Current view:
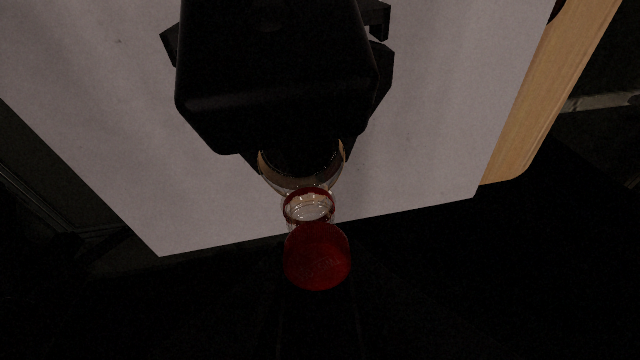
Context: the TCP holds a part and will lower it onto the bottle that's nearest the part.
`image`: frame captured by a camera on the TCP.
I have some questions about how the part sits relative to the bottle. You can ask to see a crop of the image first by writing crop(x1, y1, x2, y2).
crop(270, 190, 400, 320)
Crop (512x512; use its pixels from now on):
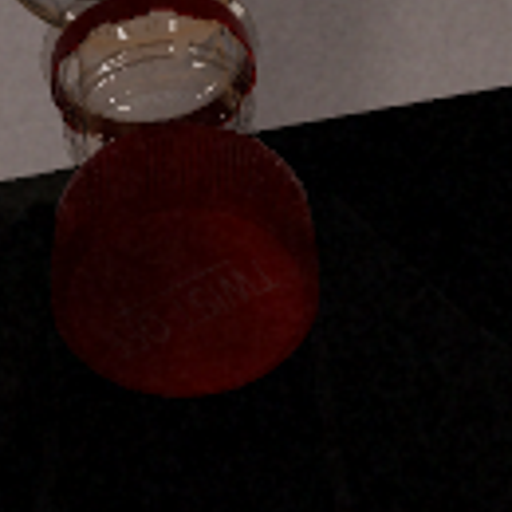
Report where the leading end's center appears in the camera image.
[183, 227]
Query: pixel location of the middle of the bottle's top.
[163, 145]
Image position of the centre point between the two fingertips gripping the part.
[183, 240]
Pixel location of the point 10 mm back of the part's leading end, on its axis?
[185, 288]
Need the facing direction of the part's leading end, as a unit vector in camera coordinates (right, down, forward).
[-0.04, -0.41, 0.91]
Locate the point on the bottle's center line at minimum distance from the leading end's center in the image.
[182, 269]
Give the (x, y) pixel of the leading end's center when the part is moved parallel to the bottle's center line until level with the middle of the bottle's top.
[164, 102]
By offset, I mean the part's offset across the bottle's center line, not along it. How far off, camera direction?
8.8 mm too close to the camera.
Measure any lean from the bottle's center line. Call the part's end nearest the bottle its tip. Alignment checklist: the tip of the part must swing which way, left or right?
left
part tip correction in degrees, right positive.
-4
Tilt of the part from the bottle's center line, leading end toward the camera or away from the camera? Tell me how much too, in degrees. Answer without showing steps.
Away, 17 degrees
